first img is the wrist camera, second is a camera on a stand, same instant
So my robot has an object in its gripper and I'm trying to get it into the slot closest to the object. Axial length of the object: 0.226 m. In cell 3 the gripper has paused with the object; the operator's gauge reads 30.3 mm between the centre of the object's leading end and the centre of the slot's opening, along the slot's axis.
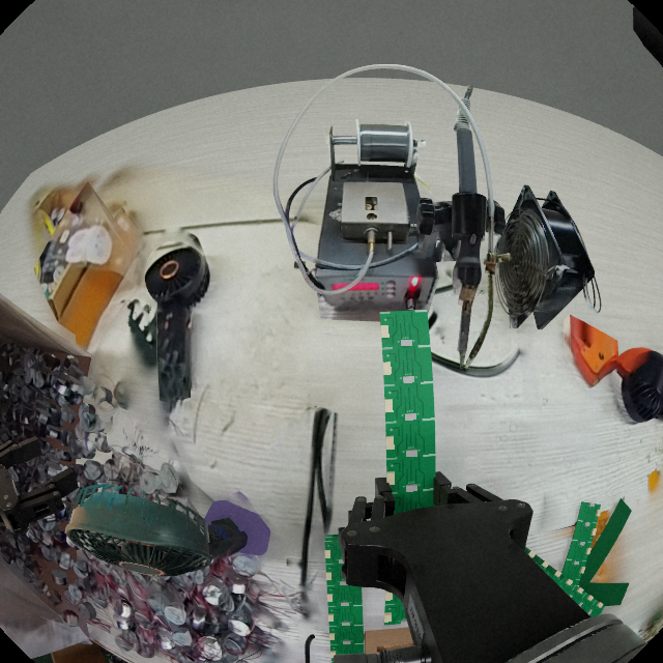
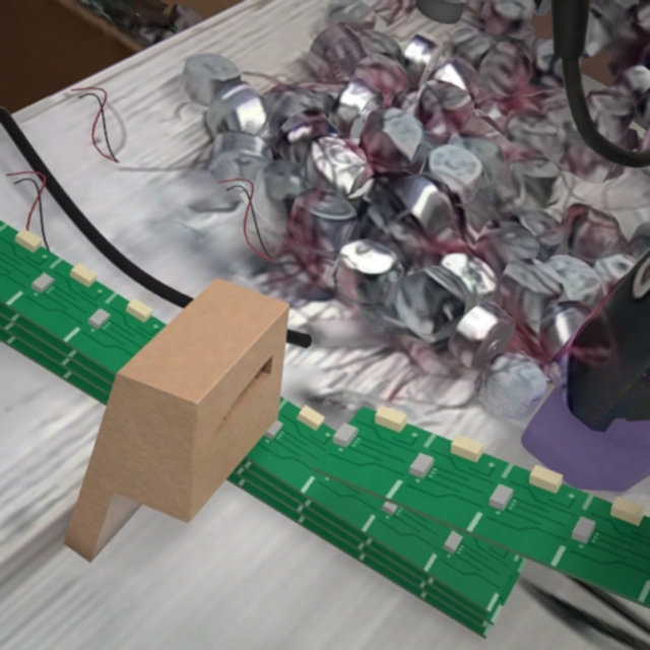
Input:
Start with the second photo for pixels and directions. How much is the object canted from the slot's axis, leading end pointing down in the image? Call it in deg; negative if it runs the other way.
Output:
-0.5

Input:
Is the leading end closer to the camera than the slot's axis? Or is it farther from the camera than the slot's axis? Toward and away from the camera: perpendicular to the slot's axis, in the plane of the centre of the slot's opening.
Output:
Closer

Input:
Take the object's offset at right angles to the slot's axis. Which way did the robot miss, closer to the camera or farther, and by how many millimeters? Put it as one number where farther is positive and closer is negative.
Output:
-4 mm

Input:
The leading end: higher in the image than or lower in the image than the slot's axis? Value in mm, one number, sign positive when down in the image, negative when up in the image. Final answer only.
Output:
1

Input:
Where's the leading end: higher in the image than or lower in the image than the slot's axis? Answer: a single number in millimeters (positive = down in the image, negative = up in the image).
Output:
1

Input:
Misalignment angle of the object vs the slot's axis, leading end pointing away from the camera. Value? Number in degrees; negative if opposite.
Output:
1.6

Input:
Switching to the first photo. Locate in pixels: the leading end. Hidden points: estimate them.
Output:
[405, 623]

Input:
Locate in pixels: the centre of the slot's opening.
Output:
[399, 647]

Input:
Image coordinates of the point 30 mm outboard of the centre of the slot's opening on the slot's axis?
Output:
[399, 623]

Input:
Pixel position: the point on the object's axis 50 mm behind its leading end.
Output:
[408, 573]

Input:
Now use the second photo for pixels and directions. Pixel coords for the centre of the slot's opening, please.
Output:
[244, 395]

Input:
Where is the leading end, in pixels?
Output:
[337, 434]

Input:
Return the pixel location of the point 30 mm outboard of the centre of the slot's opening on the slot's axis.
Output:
[341, 432]

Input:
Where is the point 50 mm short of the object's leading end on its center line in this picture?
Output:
[510, 502]

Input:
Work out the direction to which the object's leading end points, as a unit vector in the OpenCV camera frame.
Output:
[-0.89, -0.32, 0.33]

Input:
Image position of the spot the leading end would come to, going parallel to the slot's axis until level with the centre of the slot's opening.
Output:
[238, 396]

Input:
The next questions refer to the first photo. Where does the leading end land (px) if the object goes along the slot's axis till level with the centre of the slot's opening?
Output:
[404, 648]
